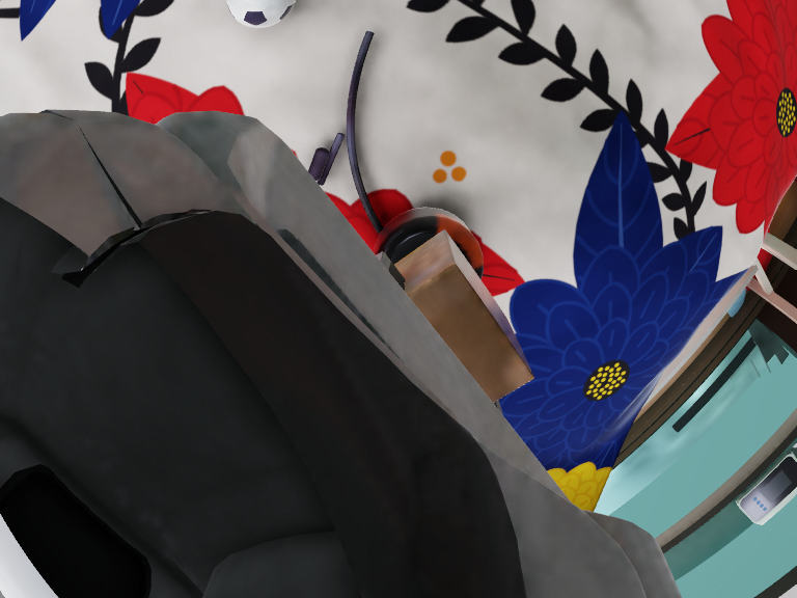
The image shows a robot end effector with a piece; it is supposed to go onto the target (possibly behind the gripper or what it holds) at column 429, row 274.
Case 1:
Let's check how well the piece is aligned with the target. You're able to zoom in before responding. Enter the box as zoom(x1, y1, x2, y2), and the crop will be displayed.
zoom(320, 190, 540, 410)
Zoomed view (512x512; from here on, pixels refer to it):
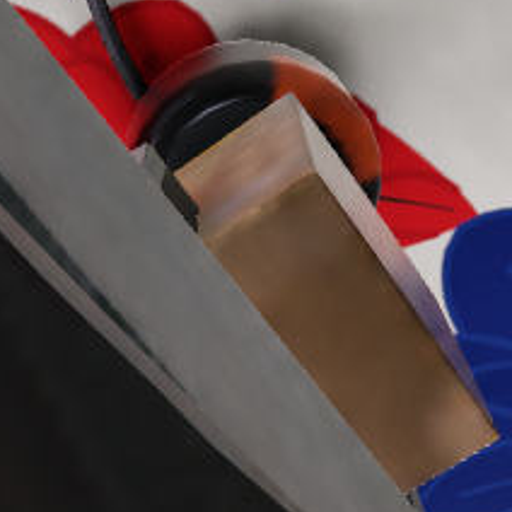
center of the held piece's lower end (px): (257, 272)
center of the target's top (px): (256, 196)
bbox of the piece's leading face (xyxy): [71, 89, 437, 428]
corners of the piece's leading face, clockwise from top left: (71, 245), (290, 89), (437, 298), (227, 428)
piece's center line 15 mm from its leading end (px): (259, 301)
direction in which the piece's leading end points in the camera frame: [0.05, -0.38, 0.93]
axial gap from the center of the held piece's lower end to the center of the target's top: 16 mm
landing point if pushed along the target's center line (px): (248, 239)
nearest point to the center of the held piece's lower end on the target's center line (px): (266, 228)
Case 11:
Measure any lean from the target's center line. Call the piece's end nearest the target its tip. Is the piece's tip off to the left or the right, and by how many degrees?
The right, 4.4°
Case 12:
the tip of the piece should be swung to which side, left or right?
left
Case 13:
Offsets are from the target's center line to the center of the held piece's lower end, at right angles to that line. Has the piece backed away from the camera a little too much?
Yes
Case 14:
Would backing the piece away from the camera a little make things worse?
Yes
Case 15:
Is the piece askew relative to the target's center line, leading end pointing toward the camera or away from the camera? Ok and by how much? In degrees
away, 8.8 degrees
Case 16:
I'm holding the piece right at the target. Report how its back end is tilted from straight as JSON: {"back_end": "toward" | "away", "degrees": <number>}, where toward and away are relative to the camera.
{"back_end": "toward", "degrees": 8.8}
